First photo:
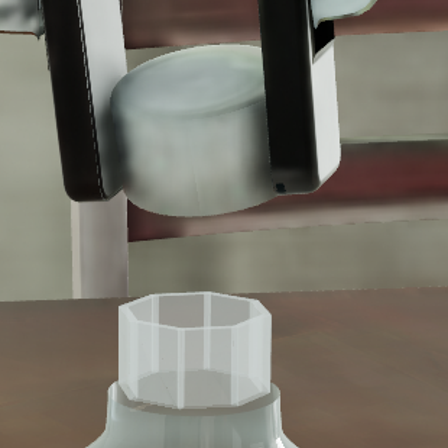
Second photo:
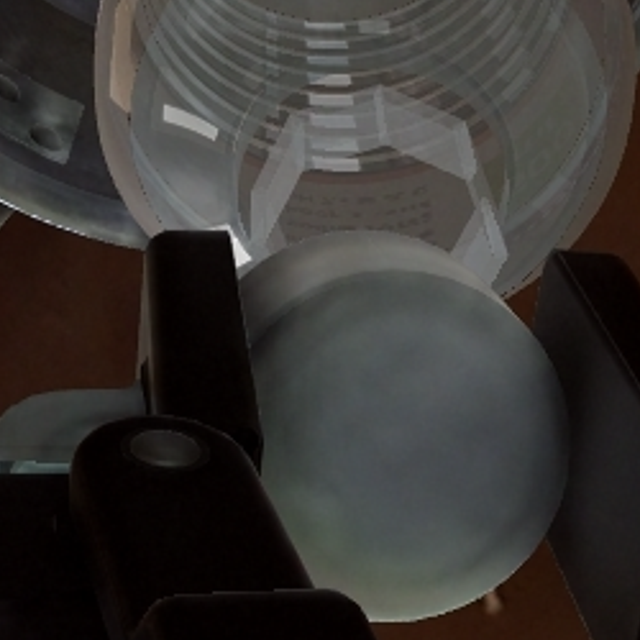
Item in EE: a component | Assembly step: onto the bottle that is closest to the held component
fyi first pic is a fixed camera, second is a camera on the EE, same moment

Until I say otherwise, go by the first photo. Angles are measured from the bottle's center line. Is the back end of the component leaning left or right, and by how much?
Left, 9°

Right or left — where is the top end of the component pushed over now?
It is pushed over to the left.

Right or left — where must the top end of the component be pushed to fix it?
It must be pushed to the right.

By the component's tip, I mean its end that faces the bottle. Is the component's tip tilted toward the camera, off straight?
No.

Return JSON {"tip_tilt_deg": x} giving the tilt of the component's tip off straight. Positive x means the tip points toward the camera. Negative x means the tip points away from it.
{"tip_tilt_deg": -12}

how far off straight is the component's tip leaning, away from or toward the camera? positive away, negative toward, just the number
+12°

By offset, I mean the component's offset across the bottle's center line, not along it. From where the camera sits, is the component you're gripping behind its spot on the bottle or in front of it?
Behind

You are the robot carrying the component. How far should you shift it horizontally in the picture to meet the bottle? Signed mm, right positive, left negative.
-3.2 mm

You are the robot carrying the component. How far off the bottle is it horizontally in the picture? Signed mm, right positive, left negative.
+3.2 mm
